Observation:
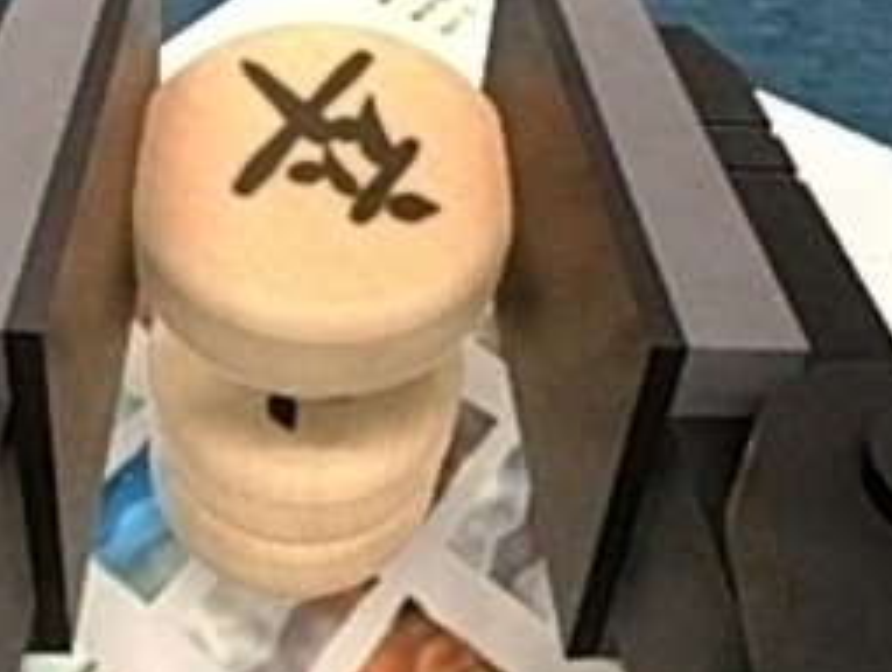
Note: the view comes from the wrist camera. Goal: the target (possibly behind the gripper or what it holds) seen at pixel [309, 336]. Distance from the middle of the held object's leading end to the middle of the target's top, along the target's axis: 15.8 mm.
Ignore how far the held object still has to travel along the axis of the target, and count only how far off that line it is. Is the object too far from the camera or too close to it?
Too close to the camera, by 2.8 mm.

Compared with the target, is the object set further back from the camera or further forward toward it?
Further forward

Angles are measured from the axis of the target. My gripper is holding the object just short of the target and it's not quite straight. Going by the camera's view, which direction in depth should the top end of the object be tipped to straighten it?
Away from the camera

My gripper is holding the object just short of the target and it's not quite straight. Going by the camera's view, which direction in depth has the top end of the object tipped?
Toward the camera

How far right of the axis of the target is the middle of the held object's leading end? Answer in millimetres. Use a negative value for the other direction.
-0.3
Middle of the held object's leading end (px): [317, 237]
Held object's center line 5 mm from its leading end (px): [321, 193]
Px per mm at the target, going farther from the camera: 10.8
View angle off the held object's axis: 34.9°
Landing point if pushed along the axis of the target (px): [302, 366]
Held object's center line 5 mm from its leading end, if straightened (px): [322, 189]
